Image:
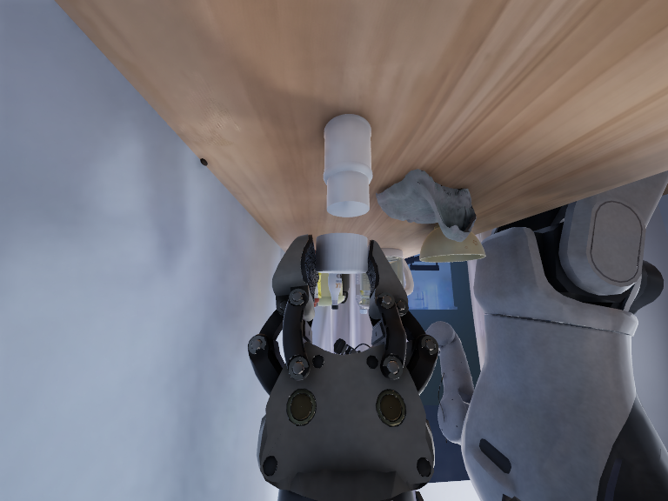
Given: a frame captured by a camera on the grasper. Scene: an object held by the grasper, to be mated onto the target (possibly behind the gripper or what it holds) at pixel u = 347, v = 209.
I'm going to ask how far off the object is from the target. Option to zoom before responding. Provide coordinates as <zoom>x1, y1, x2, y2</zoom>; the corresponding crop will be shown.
<zoom>260, 160, 390, 290</zoom>
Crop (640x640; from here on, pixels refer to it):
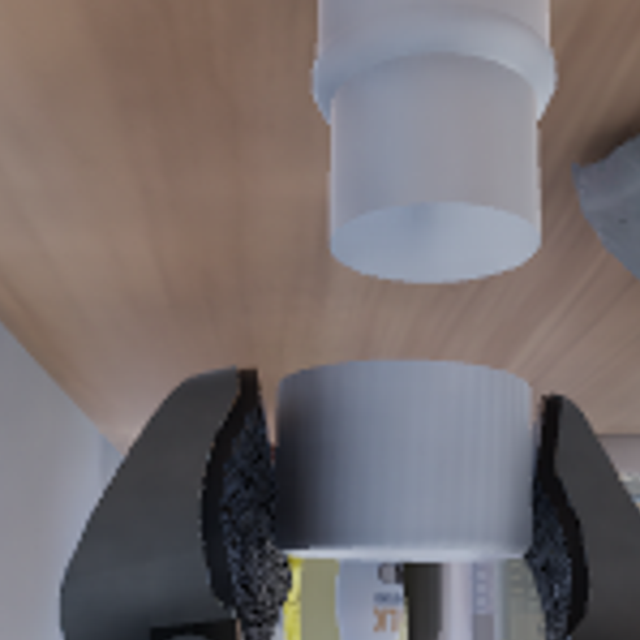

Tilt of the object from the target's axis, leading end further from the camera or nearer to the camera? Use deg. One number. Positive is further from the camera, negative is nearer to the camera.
-1

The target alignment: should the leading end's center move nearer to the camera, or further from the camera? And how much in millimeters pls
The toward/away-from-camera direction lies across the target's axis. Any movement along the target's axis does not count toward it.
Further, 3 mm

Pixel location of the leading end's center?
[402, 390]

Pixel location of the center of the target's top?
[434, 246]

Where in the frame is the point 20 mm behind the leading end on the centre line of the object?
[401, 527]

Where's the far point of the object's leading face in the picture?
[404, 414]

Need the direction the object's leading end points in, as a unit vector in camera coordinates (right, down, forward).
[0.02, -0.99, 0.16]

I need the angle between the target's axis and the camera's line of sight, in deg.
68°

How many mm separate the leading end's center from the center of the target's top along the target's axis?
23 mm

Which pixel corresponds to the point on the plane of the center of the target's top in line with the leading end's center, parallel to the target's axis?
[402, 239]
